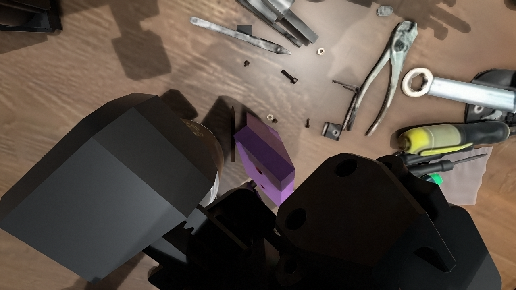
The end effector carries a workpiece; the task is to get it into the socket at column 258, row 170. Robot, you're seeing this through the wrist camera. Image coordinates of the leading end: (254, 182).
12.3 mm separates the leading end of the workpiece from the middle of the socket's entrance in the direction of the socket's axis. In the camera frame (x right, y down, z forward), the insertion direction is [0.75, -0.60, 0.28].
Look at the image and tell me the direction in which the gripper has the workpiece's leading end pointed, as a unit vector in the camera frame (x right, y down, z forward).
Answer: [0.77, -0.64, 0.07]

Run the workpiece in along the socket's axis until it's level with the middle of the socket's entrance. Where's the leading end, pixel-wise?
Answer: (266, 172)

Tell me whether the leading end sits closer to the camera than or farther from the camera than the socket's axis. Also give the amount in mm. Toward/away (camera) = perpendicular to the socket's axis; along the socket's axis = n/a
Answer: Can't tell exactly from this view: probably between 22.0 mm closer and 4.0 mm closer. I'd look again from closer, or from another side.

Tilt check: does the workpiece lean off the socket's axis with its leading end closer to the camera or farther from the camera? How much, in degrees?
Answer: Can't tell exactly from this view: somewhere between 27° closer and 6° farther. I'd look again from closer, or from another side.
